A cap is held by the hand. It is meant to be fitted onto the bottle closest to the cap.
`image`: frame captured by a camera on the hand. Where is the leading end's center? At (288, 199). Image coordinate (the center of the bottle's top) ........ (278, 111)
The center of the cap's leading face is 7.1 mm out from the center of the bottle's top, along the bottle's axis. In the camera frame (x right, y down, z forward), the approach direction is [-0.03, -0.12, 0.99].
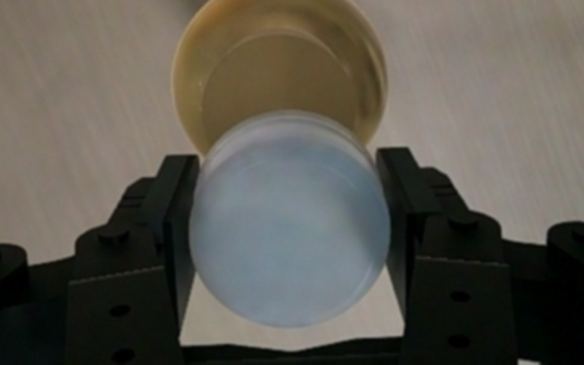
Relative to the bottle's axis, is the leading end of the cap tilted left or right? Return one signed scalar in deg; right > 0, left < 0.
-1
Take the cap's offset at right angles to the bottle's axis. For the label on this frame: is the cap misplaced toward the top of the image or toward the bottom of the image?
Bottom
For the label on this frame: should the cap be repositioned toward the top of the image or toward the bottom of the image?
Top
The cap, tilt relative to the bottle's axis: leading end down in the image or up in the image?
Up
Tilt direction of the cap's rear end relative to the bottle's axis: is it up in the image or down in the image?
Down
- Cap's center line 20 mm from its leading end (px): (290, 239)
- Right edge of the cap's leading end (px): (381, 198)
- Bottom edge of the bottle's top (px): (279, 187)
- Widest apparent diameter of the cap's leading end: 186 px
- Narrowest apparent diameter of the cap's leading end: 175 px
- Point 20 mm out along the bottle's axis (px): (277, 129)
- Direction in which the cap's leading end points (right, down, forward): [-0.05, -0.19, 0.98]
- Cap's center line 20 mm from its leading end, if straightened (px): (288, 231)
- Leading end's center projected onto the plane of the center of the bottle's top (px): (288, 190)
